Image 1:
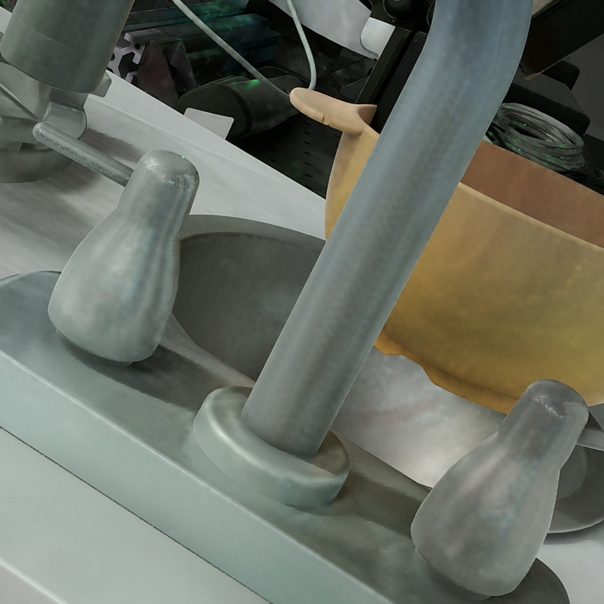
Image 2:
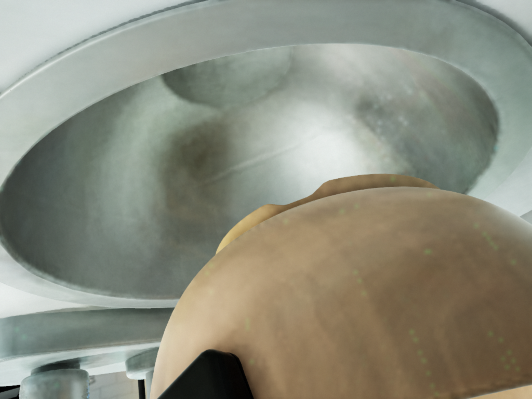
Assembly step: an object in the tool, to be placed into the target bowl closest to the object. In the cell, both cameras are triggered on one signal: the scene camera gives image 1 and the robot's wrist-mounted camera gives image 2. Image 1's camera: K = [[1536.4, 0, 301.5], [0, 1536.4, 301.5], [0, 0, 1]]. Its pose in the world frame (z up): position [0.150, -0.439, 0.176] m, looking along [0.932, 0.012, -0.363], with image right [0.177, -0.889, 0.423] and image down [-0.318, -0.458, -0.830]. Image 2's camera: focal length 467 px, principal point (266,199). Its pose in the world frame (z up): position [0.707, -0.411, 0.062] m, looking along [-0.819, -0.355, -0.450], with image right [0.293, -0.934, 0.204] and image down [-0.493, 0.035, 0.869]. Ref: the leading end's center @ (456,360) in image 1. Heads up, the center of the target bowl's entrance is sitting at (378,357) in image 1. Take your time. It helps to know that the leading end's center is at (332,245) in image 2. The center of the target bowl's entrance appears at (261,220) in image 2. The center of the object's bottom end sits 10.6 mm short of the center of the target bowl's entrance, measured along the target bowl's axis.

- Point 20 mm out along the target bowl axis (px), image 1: (407,302)
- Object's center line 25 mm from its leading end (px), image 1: (492,286)
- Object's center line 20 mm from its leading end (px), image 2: (350,305)
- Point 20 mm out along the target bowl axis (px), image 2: (275,281)
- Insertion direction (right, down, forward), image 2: [-0.20, -0.87, 0.45]
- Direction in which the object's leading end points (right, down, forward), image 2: [-0.19, -0.81, 0.55]
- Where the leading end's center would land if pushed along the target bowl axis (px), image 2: (323,215)
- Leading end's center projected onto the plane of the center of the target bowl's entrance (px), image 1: (440,388)

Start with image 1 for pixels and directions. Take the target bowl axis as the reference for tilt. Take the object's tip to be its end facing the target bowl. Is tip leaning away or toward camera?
toward

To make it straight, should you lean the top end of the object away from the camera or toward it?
toward

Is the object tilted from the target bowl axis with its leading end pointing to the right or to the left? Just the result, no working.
Right

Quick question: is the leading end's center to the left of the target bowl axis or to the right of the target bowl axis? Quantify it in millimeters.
21.2 mm right

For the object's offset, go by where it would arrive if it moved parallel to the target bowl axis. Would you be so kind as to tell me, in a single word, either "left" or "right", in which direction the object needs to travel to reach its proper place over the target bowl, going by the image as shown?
left

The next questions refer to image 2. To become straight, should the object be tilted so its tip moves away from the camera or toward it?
It should be tilted so its tip moves toward the camera.

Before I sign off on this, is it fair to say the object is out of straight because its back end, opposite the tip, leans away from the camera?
No
